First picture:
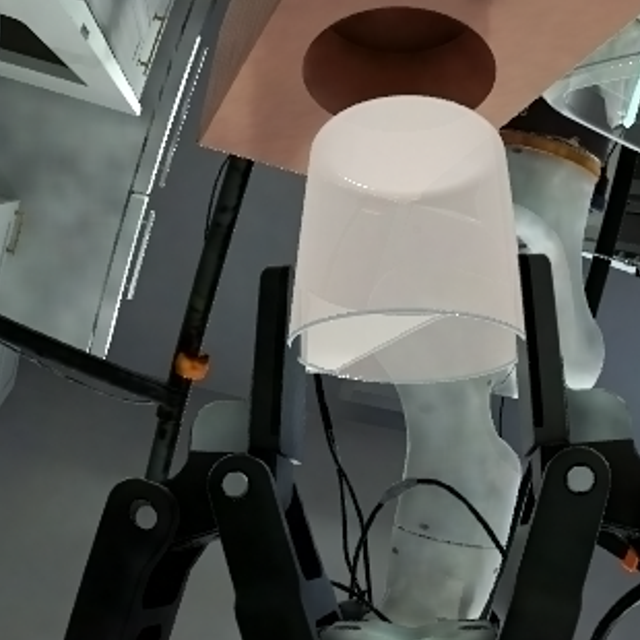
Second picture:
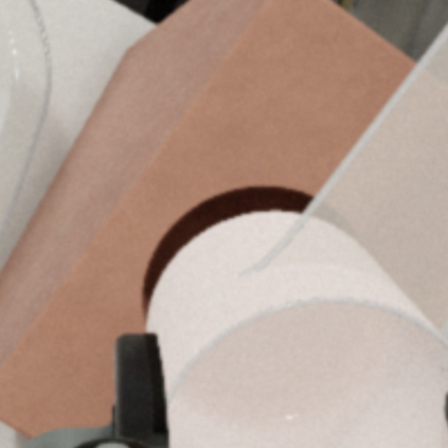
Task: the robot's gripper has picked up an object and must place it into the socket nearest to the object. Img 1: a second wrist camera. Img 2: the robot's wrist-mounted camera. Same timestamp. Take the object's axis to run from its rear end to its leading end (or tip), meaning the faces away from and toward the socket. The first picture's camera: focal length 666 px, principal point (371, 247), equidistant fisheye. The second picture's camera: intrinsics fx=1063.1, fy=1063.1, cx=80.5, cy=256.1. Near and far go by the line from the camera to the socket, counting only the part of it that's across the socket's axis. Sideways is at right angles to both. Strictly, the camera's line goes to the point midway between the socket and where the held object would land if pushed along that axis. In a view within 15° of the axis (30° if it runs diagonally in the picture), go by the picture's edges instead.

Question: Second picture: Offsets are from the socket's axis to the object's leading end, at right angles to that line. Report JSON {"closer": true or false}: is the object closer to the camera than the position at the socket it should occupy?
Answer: {"closer": true}
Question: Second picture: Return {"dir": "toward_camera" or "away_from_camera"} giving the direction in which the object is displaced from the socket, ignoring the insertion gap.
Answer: {"dir": "toward_camera"}
